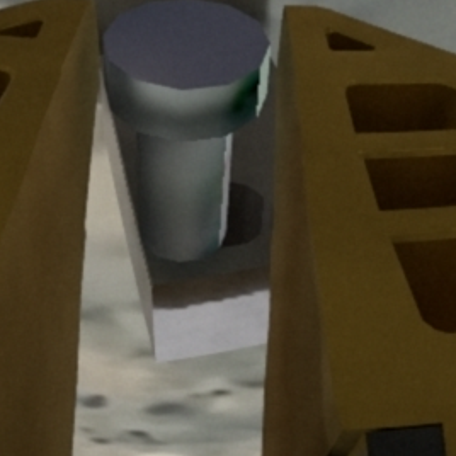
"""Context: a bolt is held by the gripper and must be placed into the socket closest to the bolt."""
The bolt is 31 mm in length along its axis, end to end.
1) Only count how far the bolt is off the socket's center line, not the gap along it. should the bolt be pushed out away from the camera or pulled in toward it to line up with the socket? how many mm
pushed out away from the camera, 5 mm
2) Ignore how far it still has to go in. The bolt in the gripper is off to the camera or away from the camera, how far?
To the camera, 5 mm.
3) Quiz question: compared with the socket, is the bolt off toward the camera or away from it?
Toward it
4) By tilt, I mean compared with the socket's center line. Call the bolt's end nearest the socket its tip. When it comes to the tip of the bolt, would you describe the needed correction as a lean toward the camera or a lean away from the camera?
Away
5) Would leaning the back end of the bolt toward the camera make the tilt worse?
No
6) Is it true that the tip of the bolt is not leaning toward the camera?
No
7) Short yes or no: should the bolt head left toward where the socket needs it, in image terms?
No
